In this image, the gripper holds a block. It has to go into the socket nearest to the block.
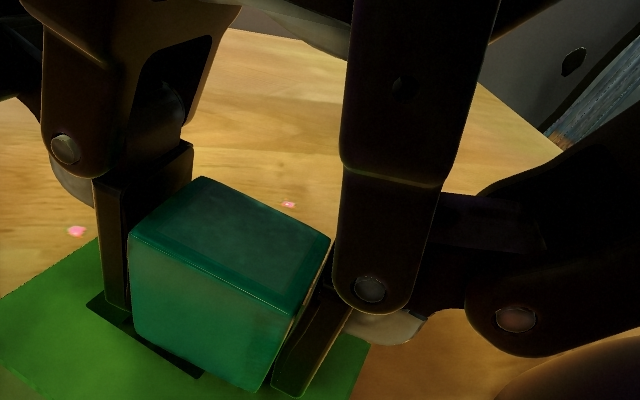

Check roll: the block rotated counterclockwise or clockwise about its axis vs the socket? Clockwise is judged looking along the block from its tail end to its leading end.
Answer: Counterclockwise

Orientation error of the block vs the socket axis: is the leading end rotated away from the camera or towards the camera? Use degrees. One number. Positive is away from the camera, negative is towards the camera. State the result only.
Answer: +1

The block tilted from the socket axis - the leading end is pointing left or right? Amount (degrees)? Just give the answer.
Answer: Left, 3 degrees

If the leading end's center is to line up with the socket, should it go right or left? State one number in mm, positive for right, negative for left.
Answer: -11

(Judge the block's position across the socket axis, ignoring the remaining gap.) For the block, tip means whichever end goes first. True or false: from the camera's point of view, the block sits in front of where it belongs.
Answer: True

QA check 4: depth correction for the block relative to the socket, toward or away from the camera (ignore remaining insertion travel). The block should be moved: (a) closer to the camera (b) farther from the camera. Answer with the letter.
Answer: b

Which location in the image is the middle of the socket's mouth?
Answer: (178, 302)

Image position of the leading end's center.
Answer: (221, 322)

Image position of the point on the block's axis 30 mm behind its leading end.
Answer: (239, 244)

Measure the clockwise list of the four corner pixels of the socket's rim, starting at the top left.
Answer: (83, 305), (162, 243), (261, 301), (197, 381)

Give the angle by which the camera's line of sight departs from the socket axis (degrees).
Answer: 35 degrees

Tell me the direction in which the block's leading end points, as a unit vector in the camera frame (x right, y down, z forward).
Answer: [-0.29, 0.74, 0.61]

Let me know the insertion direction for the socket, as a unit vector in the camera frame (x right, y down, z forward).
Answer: [-0.24, 0.75, 0.61]

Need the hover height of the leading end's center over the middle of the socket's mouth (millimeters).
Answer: 3 mm

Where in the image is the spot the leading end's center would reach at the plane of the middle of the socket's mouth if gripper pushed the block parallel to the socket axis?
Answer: (220, 328)

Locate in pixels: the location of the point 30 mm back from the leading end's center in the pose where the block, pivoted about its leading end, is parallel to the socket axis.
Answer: (232, 241)

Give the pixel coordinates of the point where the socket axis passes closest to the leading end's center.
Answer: (178, 297)

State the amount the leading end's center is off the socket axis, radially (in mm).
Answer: 14 mm
